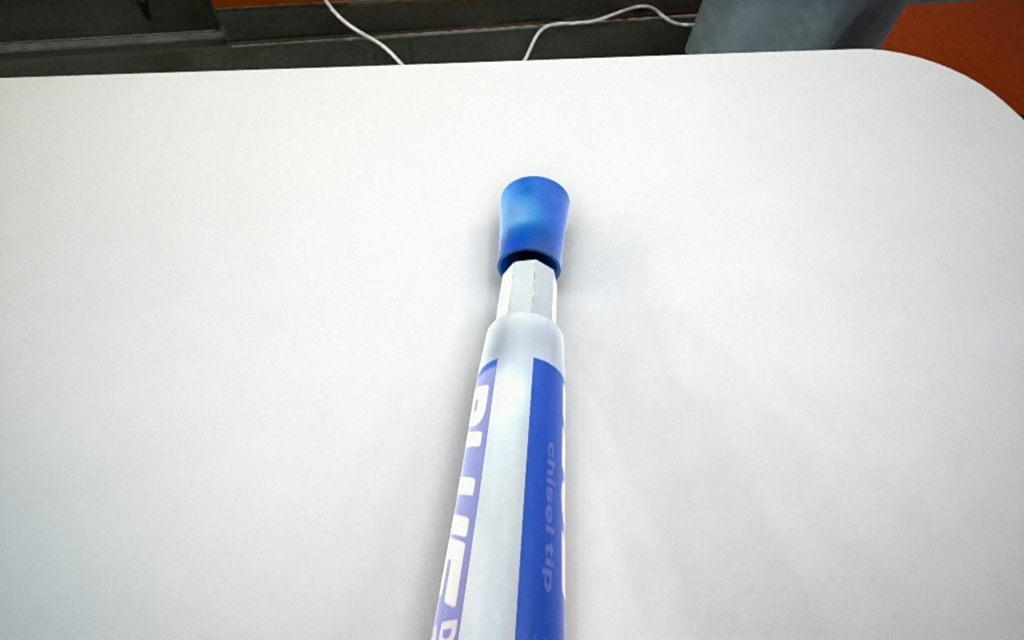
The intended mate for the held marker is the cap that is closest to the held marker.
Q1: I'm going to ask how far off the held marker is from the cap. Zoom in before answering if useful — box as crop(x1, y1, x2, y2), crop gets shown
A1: crop(410, 170, 720, 480)
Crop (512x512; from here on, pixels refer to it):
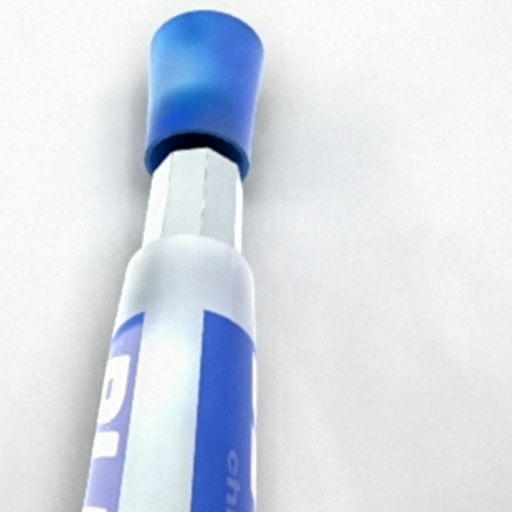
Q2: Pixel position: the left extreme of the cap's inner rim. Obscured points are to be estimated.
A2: x=148, y=160
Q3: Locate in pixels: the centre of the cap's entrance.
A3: x=196, y=164
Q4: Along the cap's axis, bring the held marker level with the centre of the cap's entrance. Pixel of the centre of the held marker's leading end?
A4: x=200, y=152
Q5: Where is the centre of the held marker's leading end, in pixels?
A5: x=198, y=183
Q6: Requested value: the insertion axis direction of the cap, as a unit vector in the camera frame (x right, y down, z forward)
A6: [0.09, -0.83, 0.55]
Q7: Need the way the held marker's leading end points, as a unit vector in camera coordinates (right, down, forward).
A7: [0.08, -0.70, 0.71]
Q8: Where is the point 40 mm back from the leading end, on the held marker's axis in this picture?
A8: x=176, y=422
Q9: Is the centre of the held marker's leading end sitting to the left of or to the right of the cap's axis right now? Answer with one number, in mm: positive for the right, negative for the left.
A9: 1
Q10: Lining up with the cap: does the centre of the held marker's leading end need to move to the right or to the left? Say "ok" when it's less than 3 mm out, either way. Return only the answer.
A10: ok
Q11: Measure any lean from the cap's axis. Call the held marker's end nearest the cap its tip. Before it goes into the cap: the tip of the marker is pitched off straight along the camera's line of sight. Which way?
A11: Away from the lens
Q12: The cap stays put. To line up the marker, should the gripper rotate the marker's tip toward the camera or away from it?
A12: Rotate the tip 11.9° toward the camera.
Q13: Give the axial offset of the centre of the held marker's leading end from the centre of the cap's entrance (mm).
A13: 6 mm
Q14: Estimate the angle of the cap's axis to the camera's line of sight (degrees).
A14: 50.9°
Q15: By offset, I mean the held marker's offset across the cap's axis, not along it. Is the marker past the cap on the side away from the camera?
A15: No
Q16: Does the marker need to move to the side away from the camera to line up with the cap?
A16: Yes
